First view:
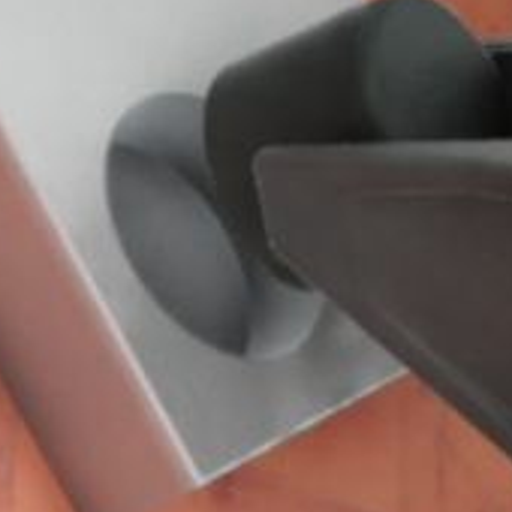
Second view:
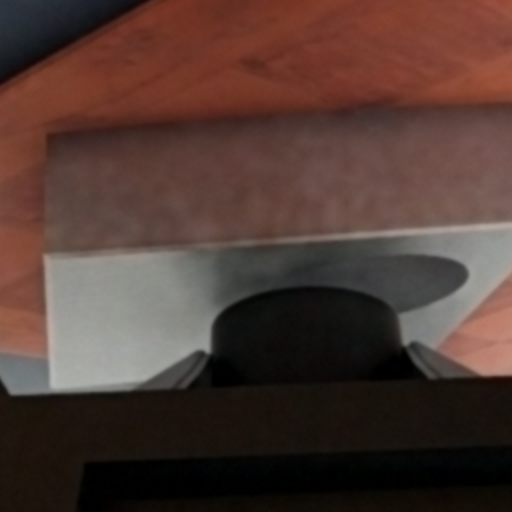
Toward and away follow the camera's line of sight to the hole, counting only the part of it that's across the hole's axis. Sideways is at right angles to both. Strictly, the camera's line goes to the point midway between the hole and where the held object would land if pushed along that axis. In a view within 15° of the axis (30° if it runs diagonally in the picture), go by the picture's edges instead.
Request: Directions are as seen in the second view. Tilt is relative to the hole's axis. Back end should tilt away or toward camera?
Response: away
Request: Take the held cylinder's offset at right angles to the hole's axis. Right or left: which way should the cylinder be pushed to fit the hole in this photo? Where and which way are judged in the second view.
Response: It should be pushed to the right.
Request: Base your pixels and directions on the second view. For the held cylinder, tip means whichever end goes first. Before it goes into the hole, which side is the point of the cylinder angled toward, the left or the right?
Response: It's angled toward the right.
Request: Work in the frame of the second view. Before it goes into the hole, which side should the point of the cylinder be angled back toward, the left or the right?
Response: It should be angled back toward the left.
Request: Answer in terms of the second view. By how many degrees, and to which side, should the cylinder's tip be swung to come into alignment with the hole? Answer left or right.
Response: 5 degrees, left
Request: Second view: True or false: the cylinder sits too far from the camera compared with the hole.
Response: False
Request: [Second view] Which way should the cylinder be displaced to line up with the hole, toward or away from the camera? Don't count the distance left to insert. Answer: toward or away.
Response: away
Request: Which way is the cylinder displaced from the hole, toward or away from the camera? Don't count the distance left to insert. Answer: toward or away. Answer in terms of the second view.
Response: toward
